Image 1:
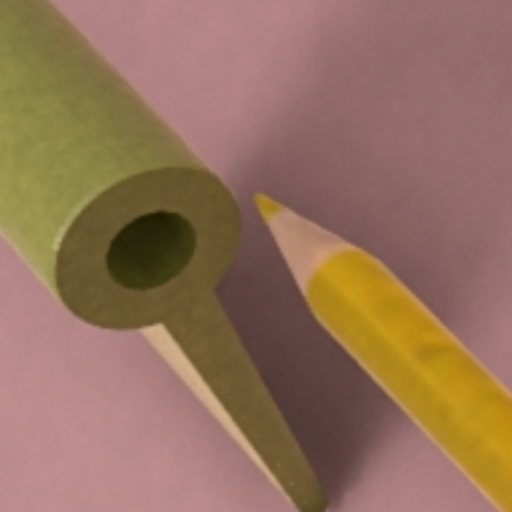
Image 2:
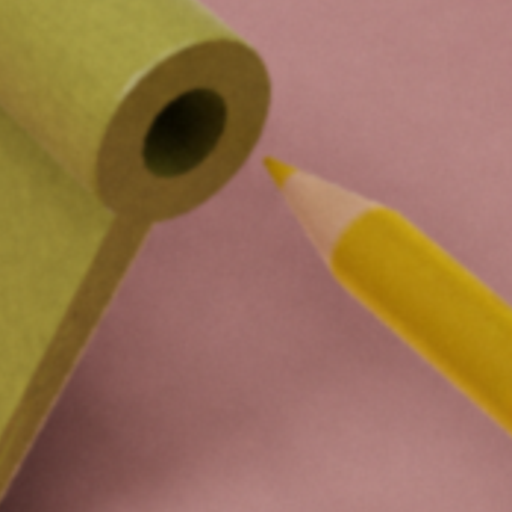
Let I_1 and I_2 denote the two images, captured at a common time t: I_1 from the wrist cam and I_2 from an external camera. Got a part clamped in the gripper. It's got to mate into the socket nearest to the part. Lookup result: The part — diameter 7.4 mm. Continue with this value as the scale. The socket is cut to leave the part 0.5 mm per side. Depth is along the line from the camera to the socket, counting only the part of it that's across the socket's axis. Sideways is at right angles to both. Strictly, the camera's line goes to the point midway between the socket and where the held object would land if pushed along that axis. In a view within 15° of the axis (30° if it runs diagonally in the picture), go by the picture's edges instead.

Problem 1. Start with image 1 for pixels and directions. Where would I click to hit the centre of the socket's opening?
[152, 251]
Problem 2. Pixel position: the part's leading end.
[257, 196]
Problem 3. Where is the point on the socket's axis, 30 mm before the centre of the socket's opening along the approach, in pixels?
[350, 471]
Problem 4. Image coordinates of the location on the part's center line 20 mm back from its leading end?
[388, 330]
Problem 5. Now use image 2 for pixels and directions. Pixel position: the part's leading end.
[265, 159]
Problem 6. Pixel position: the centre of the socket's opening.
[185, 133]
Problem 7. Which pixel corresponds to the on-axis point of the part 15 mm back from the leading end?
[379, 257]
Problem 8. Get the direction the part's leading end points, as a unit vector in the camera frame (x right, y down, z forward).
[-0.58, -0.56, 0.59]
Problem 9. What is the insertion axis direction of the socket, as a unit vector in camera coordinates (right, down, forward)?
[-0.57, -0.57, 0.59]
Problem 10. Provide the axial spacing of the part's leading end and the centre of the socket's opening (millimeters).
0.3
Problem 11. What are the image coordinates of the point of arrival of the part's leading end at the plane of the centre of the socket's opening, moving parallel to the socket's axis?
[263, 157]
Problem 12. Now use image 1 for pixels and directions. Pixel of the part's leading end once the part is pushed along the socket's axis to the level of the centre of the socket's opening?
[255, 194]
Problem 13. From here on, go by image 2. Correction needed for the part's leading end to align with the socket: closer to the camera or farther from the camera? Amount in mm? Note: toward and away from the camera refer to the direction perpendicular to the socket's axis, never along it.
10.1 mm closer
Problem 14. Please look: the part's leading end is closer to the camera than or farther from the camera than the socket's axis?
Farther
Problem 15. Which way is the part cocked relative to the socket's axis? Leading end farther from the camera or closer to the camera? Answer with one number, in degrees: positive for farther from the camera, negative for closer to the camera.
0
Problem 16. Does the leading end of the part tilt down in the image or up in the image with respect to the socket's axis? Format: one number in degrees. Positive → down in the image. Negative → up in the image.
1
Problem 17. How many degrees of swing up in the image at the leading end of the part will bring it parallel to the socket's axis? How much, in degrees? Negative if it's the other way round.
1
